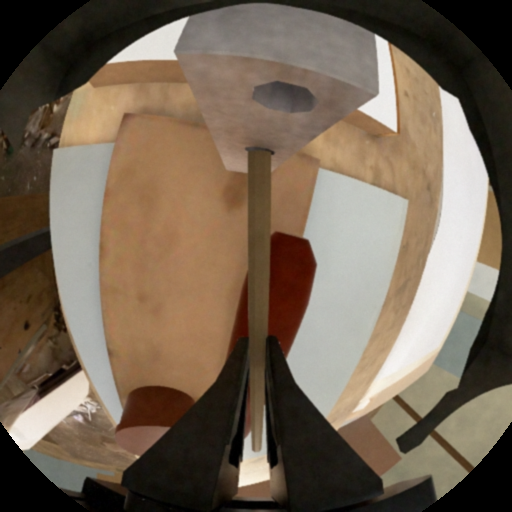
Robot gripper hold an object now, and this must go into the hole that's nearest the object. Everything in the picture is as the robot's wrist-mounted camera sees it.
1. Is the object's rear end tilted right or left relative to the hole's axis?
right

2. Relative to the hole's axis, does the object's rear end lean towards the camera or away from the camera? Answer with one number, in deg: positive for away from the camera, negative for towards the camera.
1

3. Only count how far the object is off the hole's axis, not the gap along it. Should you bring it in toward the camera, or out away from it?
Out away from it

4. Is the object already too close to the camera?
Yes
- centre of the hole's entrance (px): [259, 151]
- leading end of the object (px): [259, 152]
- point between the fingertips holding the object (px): [257, 343]
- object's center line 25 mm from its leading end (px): [258, 218]
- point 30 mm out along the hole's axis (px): [248, 222]
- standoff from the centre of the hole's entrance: 2 mm
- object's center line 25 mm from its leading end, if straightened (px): [249, 217]
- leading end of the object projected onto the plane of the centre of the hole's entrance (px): [260, 146]
